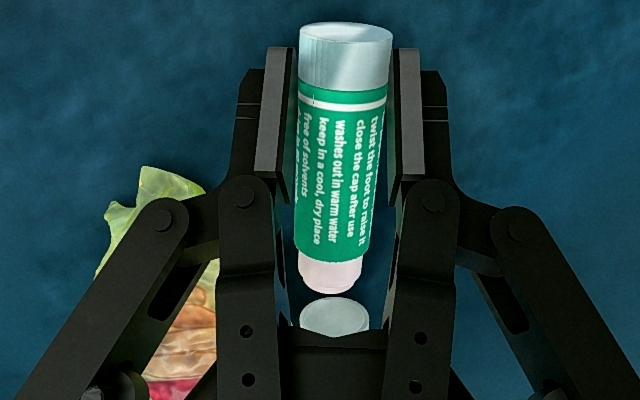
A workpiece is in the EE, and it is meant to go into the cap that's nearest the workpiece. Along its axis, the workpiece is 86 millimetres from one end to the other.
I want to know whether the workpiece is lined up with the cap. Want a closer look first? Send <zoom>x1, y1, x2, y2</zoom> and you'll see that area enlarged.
<zoom>120, 20, 500, 400</zoom>
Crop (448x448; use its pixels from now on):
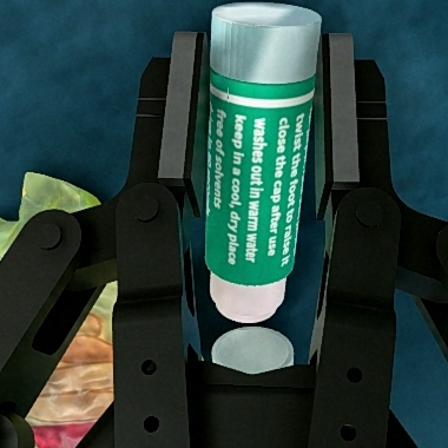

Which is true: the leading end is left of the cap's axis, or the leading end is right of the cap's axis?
Left

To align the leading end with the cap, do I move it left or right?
Right

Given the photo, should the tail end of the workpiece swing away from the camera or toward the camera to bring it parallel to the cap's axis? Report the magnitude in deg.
Away, 6 deg

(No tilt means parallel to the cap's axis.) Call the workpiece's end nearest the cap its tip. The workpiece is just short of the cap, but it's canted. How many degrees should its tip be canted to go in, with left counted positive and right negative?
-4°

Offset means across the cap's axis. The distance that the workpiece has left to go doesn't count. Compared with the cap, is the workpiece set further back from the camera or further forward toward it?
Further forward

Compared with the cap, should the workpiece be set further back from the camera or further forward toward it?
Further back

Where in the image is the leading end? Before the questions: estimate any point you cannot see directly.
[246, 303]

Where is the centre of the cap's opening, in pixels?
[252, 349]

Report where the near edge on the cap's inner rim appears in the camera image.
[253, 373]

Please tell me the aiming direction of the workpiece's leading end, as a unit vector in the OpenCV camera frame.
[-0.05, 0.86, 0.50]

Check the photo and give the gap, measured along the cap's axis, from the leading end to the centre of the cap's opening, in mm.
19.2 mm

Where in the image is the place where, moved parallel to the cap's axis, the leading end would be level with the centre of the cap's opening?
[247, 354]

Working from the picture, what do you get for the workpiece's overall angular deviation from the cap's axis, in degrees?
7 deg
